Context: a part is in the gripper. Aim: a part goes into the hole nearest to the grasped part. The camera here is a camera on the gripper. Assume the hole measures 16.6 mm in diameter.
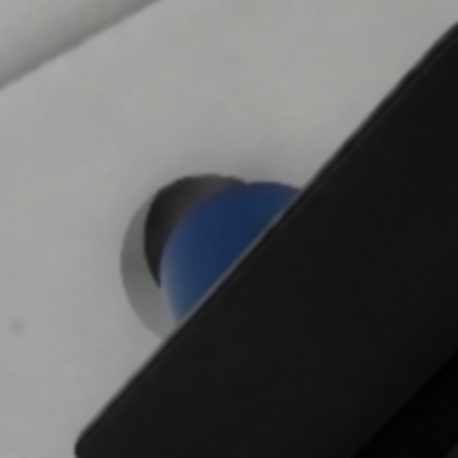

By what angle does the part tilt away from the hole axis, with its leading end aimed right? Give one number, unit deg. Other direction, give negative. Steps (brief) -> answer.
Leading end at (251, 262)
10 mm back along its center line: (276, 322)
If it were straight, that would be at (240, 283)
The difference has a component of 35.1 px right
At about 12.2 px/mm, that's 35.1 / 12.2 = 2.9 mm
Its rear end leans asin(2.9 / 10) = 17° that way, so its leading end points left
Final answer: -17

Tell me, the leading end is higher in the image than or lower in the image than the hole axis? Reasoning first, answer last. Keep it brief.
Leading end at (251, 262), hole at (212, 265)
Gap along the axis ≈ 12.6 mm
Pushed straight in, it lands at (264, 238)
Its miss has a component of 28.4 px toward the top of the picture
Scale that way ≈ 10.72 px/mm
Offset = 28.4 / 10.72 = 2.6 mm
Final answer: Higher

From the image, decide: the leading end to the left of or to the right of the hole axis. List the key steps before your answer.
Leading end at (251, 262), hole at (212, 265)
Gap along the axis ≈ 12.6 mm
Pushed straight in, it lands at (264, 238)
Its miss has a component of 52.2 px right
Scale that way ≈ 10.82 px/mm
Offset = 52.2 / 10.82 = 4.8 mm
Final answer: Right

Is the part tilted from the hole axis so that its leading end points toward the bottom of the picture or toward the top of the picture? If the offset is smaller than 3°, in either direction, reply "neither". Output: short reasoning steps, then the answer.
Leading end at (251, 262)
10 mm back along its center line: (276, 322)
If it were straight, that would be at (240, 283)
The difference has a component of 40.7 px toward the bottom of the picture
At about 12.01 px/mm, that's 40.7 / 12.01 = 3.4 mm
Its rear end leans asin(3.4 / 10) = 20° that way, so its leading end points toward the top of the picture
Final answer: Up

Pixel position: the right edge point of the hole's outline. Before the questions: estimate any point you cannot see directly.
(303, 267)

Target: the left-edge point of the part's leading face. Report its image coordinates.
(158, 274)

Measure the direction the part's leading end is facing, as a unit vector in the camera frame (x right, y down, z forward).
[-0.19, -0.51, 0.84]
